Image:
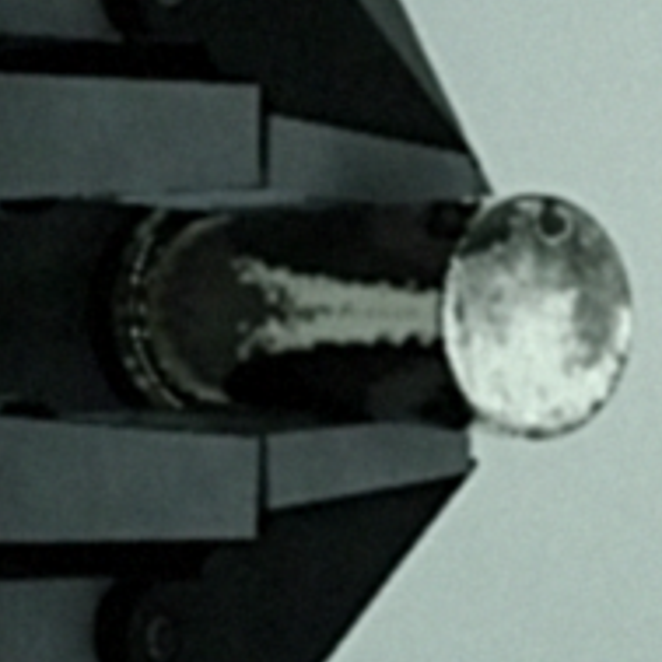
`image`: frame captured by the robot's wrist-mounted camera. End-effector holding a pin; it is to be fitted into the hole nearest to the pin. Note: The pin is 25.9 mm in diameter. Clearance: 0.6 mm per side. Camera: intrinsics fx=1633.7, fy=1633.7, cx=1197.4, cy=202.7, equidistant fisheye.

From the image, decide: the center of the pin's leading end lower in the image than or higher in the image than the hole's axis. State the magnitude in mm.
0.4 mm higher
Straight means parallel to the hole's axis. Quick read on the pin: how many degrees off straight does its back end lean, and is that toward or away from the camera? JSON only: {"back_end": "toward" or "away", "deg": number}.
{"back_end": "toward", "deg": 4}
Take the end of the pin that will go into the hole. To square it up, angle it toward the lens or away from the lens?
Toward the lens
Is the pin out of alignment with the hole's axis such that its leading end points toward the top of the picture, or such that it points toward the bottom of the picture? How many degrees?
3° down
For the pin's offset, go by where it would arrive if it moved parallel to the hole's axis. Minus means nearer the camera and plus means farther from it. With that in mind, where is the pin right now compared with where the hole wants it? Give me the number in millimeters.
+1.0 mm
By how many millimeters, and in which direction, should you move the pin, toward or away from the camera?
1.0 mm toward the camera
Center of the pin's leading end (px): (208, 307)
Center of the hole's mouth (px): (194, 309)
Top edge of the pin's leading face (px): (223, 191)
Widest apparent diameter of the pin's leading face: 235 px
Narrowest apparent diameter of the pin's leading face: 200 px
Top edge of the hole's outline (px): (212, 188)
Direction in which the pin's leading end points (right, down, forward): [-0.86, 0.04, 0.51]
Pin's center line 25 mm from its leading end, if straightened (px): (323, 326)
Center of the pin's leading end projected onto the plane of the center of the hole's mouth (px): (202, 306)
